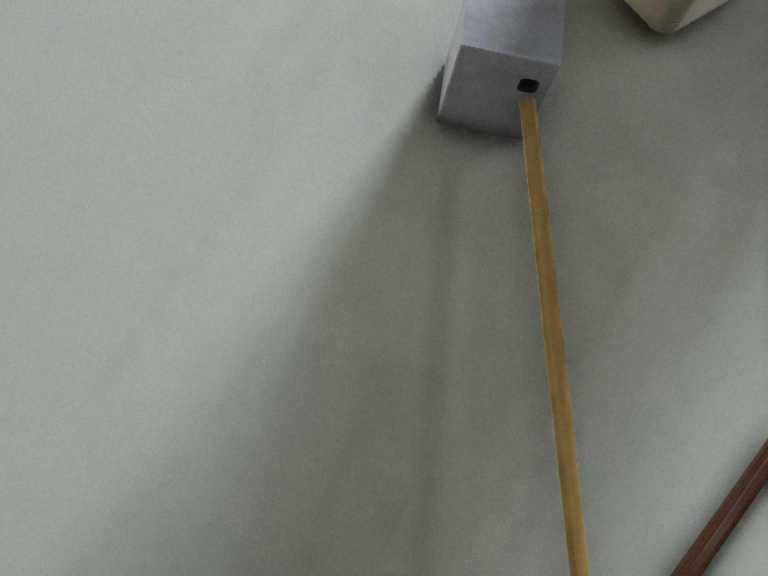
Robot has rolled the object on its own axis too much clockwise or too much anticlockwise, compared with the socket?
anticlockwise
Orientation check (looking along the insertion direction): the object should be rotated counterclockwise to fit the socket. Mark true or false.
False
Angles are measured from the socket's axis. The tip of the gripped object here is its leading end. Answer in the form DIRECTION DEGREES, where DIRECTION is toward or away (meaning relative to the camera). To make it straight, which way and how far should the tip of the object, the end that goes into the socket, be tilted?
toward 4
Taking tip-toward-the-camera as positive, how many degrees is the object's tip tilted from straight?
-4 degrees
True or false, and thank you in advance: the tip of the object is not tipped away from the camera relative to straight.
False
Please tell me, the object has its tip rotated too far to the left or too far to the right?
Too far to the left.
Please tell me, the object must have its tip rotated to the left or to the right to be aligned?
To the right.
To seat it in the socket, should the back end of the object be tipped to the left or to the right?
left
